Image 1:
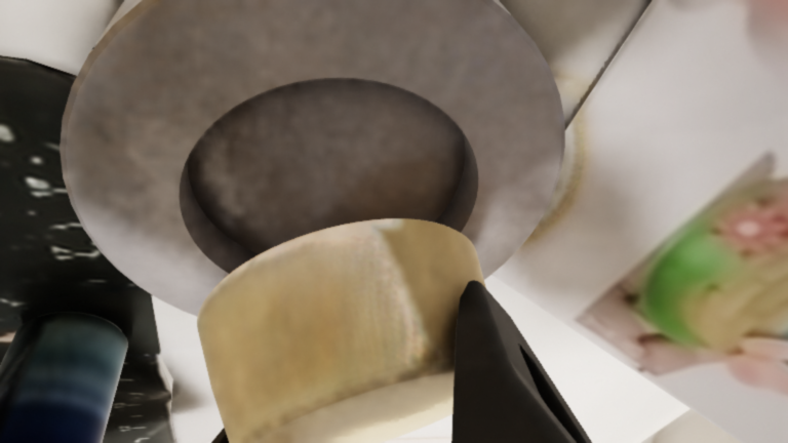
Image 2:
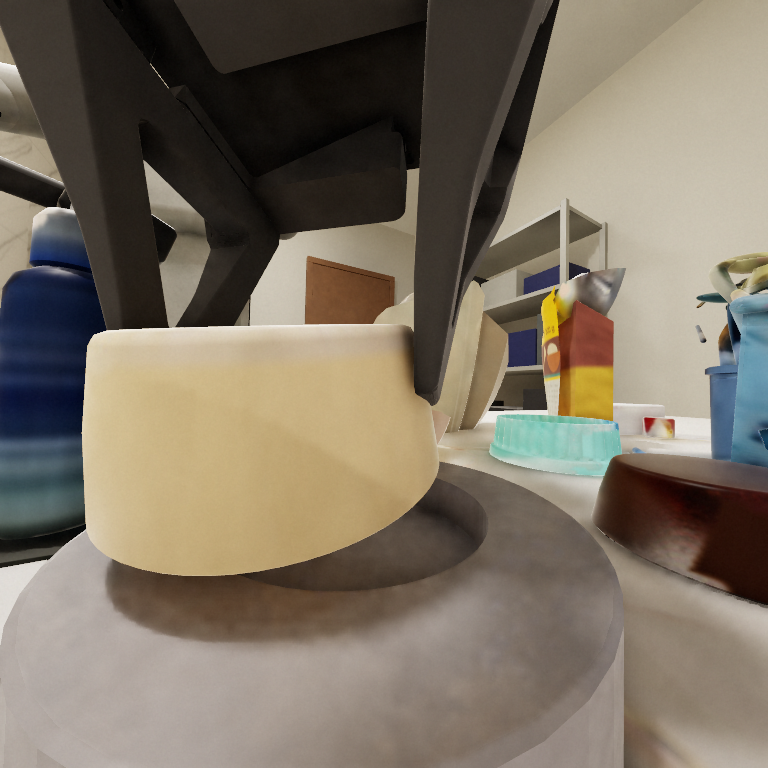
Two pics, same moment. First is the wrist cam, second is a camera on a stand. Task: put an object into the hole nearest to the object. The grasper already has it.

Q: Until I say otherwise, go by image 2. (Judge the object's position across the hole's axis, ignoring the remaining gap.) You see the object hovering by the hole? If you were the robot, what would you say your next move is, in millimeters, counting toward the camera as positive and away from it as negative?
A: -7.9 mm
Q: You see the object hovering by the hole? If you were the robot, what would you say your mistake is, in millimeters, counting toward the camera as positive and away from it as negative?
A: +7.9 mm
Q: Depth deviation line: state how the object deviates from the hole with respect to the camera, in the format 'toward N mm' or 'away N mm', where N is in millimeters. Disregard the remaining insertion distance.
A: toward 7.9 mm
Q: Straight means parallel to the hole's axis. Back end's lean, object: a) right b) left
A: b
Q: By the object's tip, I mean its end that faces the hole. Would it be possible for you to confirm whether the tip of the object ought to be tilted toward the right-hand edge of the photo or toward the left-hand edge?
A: It ought to be tilted toward the left-hand edge.
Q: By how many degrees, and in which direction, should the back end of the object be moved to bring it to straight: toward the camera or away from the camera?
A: 11°, away from the camera
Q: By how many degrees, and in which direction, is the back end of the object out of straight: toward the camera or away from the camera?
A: 11°, toward the camera
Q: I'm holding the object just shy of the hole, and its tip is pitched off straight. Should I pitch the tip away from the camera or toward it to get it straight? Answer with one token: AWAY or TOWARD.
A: TOWARD
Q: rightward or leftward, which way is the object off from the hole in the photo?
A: leftward
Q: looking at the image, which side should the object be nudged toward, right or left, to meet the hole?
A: right
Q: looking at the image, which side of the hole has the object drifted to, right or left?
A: left
